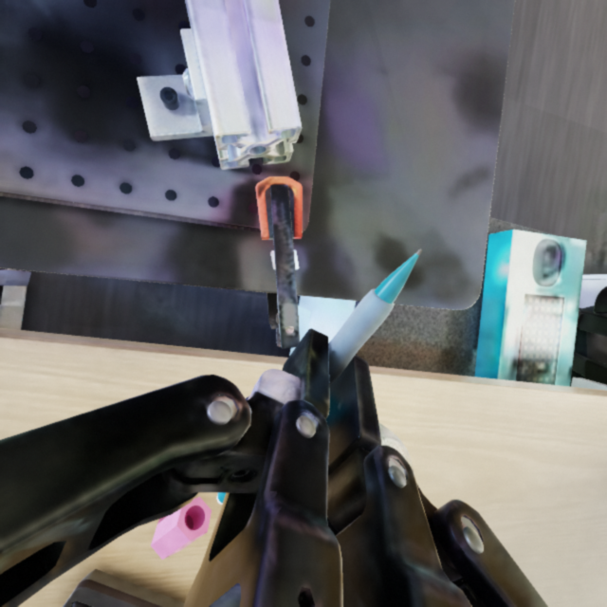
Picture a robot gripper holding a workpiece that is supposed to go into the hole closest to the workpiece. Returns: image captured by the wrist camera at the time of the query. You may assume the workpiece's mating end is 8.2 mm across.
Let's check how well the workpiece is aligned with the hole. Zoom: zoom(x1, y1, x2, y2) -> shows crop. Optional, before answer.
zoom(140, 460, 240, 560)
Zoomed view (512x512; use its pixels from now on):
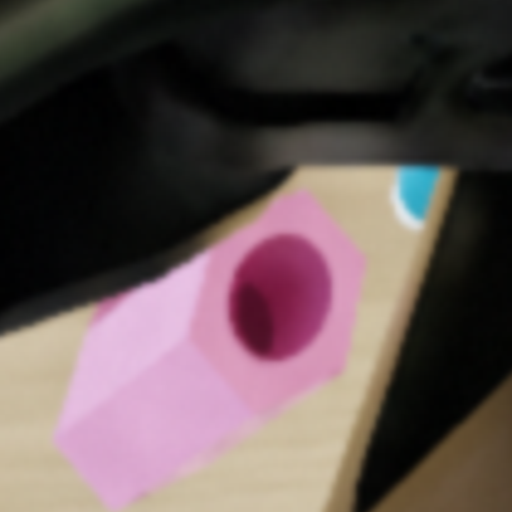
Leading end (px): (421, 197)
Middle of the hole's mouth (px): (281, 295)
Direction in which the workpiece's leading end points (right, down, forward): [-0.50, 0.76, 0.42]
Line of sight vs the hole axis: 27 deg
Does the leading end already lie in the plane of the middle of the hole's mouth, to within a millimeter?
No
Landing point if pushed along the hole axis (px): (272, 310)
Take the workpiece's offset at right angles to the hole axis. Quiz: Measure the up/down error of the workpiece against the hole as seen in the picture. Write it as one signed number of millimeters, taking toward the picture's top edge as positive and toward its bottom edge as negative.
-1.5 mm
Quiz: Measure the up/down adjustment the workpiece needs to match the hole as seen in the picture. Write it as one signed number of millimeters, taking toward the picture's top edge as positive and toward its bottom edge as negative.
+1.5 mm
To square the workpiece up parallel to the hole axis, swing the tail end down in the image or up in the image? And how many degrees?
Unclear from this view: probably between 1 deg down and 29 deg down. A closer look or another angle would help.
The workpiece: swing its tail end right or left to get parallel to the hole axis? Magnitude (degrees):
Can't tell exactly from this view: probably between 2 deg right and 30 deg right. I'd look again from closer, or from another side.
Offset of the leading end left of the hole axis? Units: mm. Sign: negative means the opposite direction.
0.6
